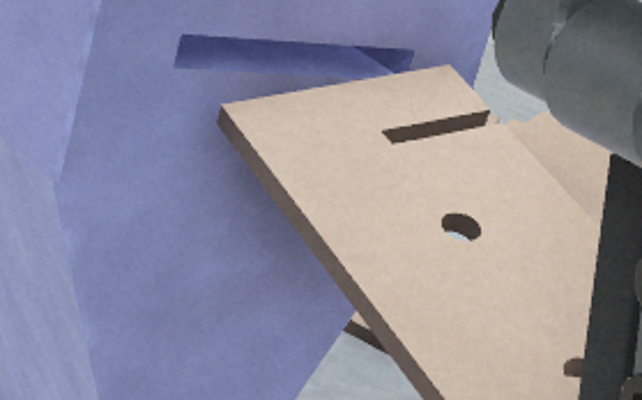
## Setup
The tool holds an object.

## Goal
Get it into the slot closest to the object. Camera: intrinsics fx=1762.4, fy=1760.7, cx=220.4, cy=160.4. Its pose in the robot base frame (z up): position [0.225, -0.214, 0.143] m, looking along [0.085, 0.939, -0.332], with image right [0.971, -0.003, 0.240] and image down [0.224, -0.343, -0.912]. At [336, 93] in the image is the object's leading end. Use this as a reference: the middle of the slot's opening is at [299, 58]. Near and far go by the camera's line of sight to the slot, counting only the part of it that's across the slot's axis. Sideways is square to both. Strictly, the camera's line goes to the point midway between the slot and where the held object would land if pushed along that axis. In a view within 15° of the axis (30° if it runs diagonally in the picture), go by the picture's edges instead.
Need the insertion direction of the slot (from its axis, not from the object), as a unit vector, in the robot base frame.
[-0.51, 0.86, 0.00]

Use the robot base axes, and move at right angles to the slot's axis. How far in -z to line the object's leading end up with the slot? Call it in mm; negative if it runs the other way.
-4.0
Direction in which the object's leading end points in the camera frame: [-0.46, -0.63, 0.63]
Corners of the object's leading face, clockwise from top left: [221, 104], [449, 64], [443, 82], [216, 123]
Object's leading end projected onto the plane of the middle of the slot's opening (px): [332, 90]

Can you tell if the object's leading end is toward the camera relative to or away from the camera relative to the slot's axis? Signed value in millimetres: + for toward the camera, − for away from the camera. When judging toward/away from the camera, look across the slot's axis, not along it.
-7.6

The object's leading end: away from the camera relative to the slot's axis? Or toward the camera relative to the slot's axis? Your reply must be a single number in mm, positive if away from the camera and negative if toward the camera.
+7.6

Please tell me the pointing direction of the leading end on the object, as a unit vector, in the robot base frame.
[-0.53, 0.81, 0.25]

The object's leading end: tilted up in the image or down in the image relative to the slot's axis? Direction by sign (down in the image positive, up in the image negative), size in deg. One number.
-12

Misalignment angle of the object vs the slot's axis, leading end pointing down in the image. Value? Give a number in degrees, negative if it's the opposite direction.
-12
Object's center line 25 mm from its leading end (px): [443, 221]
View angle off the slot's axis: 40°

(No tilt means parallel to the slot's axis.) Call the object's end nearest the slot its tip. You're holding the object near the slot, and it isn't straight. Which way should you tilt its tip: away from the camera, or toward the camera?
away

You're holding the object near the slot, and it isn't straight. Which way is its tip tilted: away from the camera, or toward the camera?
toward
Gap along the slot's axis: 1.0 mm
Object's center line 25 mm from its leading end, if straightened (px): [455, 175]
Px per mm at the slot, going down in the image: 8.1

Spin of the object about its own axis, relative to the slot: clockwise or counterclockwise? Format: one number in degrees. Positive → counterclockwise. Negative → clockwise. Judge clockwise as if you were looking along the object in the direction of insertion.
+12
